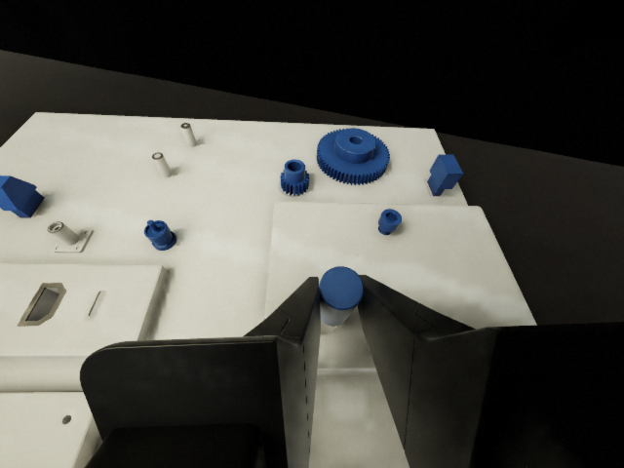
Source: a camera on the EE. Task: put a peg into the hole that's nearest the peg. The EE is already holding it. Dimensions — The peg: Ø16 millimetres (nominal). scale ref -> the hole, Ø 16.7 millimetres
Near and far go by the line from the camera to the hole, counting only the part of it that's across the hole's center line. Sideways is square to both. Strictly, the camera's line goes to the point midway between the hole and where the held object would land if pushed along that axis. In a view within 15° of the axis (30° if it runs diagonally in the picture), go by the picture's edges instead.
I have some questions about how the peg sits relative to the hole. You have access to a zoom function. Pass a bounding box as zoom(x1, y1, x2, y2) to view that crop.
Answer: zoom(260, 240, 370, 350)
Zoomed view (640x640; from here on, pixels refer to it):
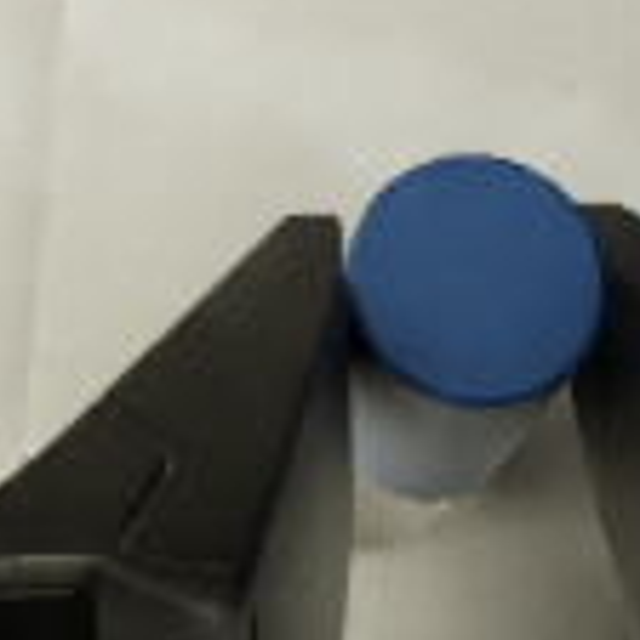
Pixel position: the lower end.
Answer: (426, 410)
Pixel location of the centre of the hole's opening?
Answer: (365, 454)
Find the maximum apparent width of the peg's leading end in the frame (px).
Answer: 183 px
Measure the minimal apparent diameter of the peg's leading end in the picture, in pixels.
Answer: 175 px
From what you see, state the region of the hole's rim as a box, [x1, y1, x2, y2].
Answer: [273, 364, 456, 549]
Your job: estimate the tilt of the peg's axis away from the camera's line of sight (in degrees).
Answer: 10°
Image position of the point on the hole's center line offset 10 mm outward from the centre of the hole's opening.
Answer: (375, 421)
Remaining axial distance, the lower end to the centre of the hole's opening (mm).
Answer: 4 mm
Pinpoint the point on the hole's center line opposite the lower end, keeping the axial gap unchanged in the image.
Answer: (368, 443)
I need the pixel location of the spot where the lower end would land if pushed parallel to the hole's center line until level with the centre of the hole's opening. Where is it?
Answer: (421, 421)
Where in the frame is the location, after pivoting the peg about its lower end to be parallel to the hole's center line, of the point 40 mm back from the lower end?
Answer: (496, 235)
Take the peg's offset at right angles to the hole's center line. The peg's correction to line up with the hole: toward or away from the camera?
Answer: Toward
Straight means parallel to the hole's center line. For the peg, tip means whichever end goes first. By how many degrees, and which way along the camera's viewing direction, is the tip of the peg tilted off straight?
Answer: 8° away from the camera
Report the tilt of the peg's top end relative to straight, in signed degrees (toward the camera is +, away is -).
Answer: +8°
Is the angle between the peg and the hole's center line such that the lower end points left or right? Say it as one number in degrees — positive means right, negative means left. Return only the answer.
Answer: +1
